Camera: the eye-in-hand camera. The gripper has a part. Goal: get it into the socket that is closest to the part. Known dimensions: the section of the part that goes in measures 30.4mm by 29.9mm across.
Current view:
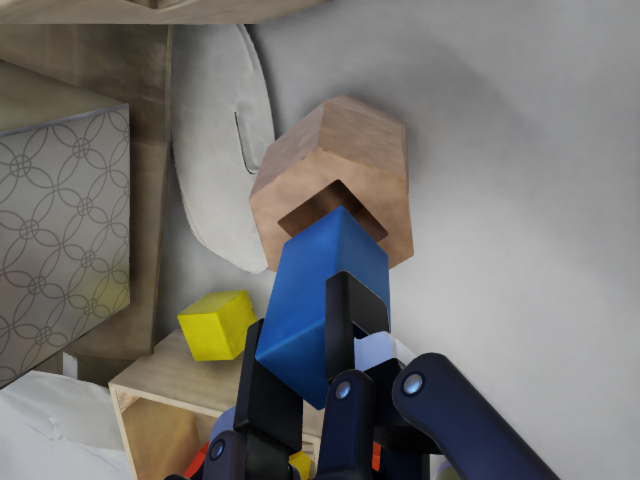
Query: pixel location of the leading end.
(336, 249)
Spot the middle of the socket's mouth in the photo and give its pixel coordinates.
(333, 228)
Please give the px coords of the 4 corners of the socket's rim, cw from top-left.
(276, 222), (338, 177), (390, 235), (328, 273)
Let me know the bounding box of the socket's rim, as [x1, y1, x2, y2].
[276, 177, 390, 273]
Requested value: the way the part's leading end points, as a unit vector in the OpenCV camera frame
[0.08, -0.57, 0.82]
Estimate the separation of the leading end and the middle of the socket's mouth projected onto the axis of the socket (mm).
1.2 mm
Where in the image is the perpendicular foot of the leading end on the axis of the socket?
(332, 230)
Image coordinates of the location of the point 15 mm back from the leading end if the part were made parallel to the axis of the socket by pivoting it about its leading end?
(334, 273)
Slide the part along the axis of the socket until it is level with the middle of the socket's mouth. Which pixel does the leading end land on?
(336, 247)
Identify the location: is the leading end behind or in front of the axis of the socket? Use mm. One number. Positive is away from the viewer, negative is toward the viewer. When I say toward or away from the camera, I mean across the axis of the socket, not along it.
8.9
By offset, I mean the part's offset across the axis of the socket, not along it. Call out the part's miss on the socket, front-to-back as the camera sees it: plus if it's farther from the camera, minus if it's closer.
+8.9 mm
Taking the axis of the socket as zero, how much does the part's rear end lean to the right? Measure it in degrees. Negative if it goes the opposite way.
-1
